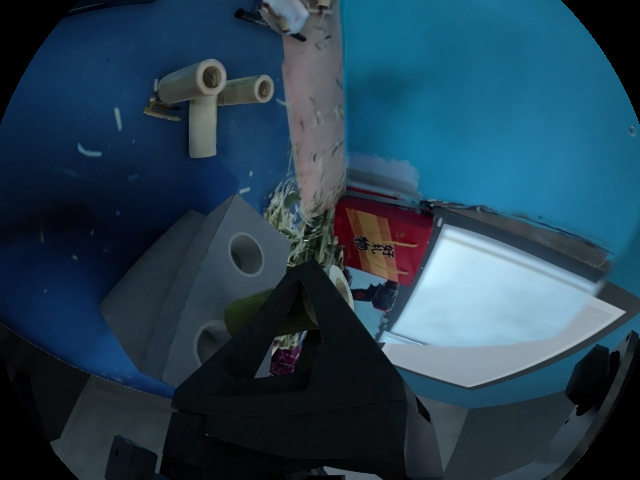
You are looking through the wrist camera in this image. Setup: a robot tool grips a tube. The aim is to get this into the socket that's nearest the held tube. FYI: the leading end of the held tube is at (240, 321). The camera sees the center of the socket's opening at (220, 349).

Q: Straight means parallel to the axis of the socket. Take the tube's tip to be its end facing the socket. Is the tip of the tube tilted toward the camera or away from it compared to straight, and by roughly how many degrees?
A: Toward the camera, 8°
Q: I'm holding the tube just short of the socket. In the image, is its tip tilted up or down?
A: Down
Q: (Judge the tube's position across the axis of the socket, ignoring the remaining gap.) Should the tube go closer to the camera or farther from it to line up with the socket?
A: Closer
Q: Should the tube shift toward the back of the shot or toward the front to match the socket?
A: Toward the front
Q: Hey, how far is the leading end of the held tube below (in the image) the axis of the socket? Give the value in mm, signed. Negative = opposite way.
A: -15
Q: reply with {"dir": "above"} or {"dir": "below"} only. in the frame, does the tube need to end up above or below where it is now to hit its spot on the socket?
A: {"dir": "below"}
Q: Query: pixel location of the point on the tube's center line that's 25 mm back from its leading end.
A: (274, 312)
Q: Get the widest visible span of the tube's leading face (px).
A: 44
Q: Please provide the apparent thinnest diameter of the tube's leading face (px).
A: 30
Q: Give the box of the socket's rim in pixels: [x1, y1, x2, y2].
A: [197, 324, 240, 375]
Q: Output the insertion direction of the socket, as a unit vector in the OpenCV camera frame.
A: [-0.81, 0.36, 0.46]
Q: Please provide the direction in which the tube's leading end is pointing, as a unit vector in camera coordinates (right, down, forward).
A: [-0.87, 0.36, 0.32]
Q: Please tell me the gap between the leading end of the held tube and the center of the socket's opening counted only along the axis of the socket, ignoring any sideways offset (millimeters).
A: 15
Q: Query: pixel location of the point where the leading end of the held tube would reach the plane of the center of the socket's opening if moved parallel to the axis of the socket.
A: (226, 324)
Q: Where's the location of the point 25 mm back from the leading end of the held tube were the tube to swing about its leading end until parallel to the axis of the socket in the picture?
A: (270, 314)
